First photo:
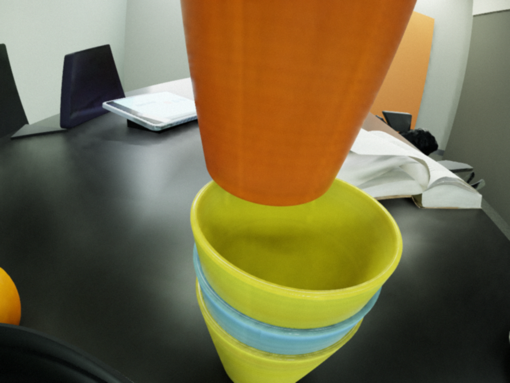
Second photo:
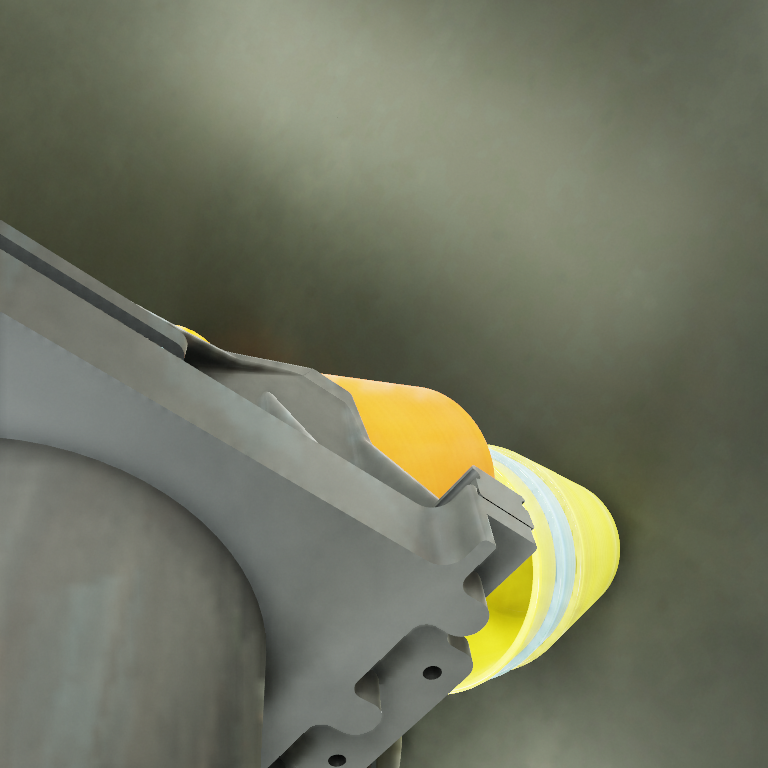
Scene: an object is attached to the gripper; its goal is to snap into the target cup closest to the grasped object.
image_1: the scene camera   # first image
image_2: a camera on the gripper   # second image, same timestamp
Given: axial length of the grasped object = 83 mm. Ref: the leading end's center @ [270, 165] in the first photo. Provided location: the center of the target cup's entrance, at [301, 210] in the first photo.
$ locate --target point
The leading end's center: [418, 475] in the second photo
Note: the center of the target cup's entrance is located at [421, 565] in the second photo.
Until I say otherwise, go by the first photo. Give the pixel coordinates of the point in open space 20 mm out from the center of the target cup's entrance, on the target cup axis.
[311, 159]
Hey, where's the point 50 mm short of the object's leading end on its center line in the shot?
[287, 47]
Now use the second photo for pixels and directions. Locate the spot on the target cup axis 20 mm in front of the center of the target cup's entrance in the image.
[388, 569]
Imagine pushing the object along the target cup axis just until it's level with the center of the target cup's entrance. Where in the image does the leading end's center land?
[427, 475]
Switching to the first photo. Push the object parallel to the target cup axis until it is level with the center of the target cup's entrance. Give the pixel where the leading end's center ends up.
[268, 177]
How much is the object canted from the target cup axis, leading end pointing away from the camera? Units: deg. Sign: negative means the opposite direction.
11
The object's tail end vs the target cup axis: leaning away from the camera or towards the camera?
towards
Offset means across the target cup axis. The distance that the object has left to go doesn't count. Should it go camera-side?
Yes.
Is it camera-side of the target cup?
No.
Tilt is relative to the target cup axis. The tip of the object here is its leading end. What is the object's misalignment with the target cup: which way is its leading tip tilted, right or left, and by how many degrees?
Left, 2 degrees
